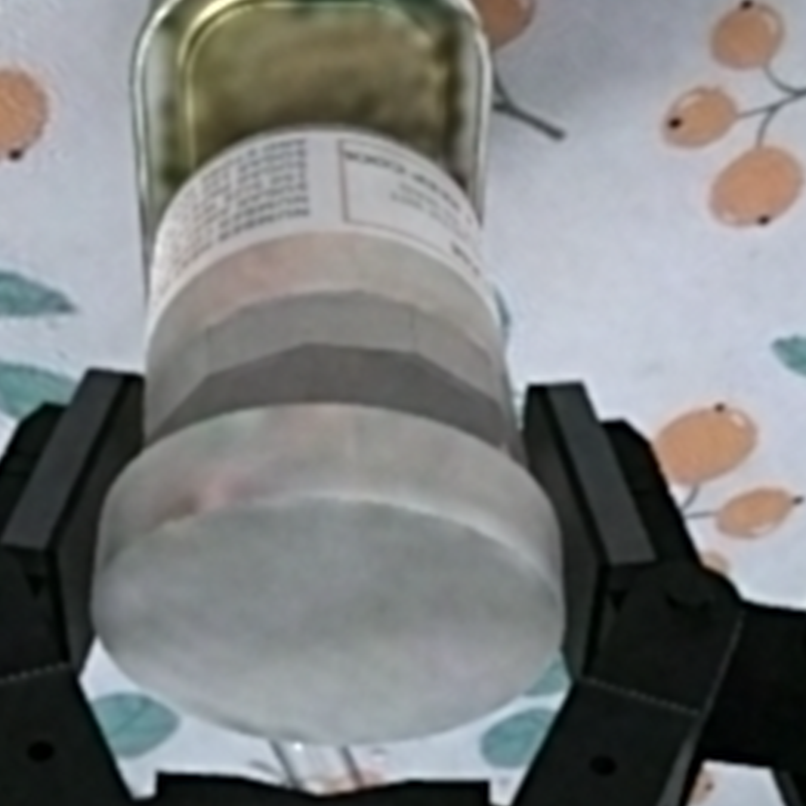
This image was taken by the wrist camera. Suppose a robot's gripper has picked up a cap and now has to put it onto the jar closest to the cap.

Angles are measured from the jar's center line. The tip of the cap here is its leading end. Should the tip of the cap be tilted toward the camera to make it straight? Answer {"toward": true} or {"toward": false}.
{"toward": false}

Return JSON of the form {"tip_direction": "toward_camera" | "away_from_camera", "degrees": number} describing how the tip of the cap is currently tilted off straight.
{"tip_direction": "toward_camera", "degrees": 8}

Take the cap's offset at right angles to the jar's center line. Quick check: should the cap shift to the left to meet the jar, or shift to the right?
It should shift to the right.

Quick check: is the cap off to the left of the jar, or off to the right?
It's off to the left.

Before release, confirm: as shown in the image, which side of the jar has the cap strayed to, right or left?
Left

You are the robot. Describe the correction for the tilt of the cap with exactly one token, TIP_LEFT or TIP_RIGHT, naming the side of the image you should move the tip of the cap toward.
TIP_LEFT

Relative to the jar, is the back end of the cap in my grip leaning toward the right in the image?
No

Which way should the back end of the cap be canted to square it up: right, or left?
It should be canted right.
